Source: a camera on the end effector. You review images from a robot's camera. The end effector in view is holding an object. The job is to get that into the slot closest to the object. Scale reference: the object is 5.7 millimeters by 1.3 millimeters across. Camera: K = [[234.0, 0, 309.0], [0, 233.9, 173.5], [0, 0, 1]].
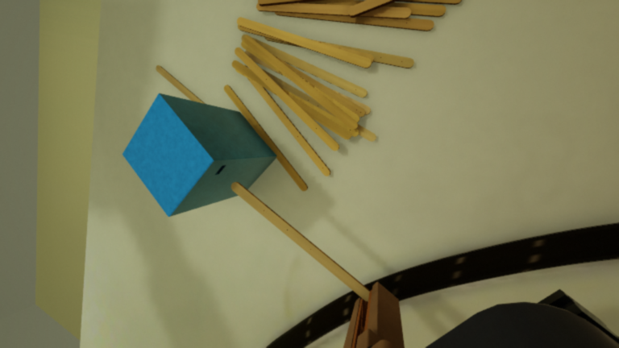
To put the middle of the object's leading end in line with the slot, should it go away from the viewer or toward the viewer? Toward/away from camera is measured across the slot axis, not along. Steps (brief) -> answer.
Leading end at (232, 183), slot at (220, 170)
Gap along the axis ≈ 9.2 mm
Pushed straight in, it lands at (222, 171)
Its miss has a component of 2.9 px away from the viewer
Scale that way ≈ 0.7 px/mm
Offset = 2.9 / 0.7 = 4.1 mm
Answer: Toward
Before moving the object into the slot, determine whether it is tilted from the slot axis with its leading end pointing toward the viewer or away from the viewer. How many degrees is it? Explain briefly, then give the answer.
If it were straight, the object would be seen about 71° from end-on
It's seen about 72° from end-on
Its back end leans 72 - 71 = 1° away from the viewer, so its leading end points toward the viewer
Answer: Toward, 1°
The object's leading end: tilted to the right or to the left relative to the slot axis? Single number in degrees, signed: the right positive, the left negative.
-10
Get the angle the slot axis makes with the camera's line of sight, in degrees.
67°
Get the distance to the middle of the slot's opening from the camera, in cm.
13.9 cm
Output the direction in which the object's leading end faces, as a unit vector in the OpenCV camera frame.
[-0.78, -0.62, 0.10]
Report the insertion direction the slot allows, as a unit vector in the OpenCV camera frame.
[-0.66, -0.74, 0.16]
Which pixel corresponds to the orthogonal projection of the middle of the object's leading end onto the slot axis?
(230, 182)
